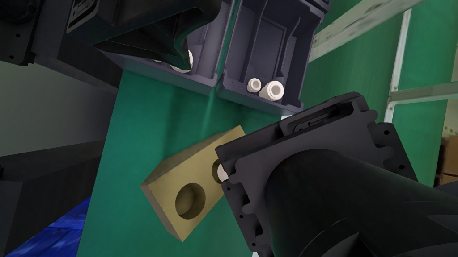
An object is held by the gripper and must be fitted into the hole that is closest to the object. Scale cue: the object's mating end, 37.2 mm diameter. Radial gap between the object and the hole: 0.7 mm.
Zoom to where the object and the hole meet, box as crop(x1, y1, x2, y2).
crop(180, 110, 280, 210)
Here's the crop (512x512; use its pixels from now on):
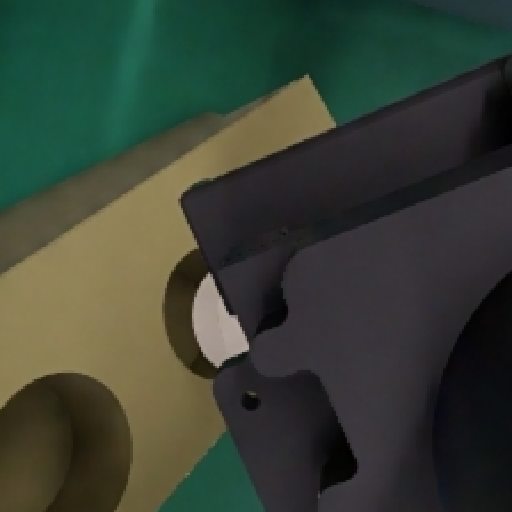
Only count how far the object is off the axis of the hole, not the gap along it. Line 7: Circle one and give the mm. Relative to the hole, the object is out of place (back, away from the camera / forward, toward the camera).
Back, away from the camera, 2 mm
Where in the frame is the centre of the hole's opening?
[218, 310]
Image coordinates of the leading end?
[232, 317]
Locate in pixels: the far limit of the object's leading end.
[269, 311]
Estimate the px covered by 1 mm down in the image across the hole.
3.5
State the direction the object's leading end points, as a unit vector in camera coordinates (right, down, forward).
[-0.65, 0.33, 0.69]
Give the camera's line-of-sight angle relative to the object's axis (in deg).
40°
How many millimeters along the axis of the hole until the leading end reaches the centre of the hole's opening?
4 mm
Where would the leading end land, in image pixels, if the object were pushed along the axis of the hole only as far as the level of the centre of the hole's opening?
[225, 318]
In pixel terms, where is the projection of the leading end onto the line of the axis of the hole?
[225, 309]
